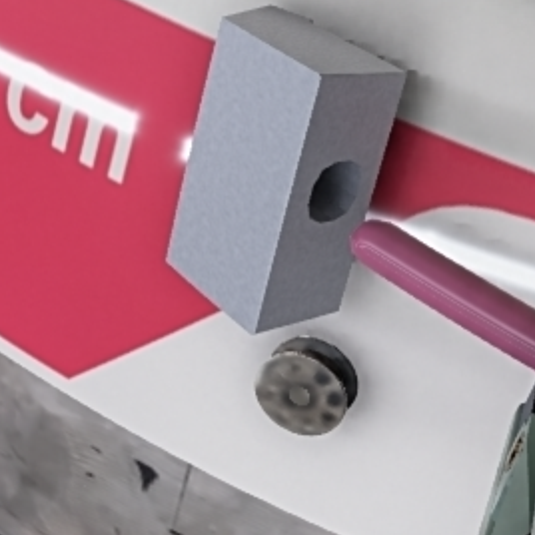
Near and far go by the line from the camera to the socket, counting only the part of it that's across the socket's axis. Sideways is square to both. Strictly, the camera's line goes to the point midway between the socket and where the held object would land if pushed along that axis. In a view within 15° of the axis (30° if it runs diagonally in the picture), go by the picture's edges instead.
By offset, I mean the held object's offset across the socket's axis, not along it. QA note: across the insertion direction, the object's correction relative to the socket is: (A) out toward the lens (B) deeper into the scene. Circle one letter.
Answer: B

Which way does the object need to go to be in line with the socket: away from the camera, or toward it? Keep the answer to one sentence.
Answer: It needs to go away from the camera.

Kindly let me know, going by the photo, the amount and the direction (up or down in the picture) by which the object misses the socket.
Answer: Down, 4.3 mm

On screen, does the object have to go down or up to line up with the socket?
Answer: Up

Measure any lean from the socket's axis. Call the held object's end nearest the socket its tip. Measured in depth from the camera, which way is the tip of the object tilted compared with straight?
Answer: Toward the camera
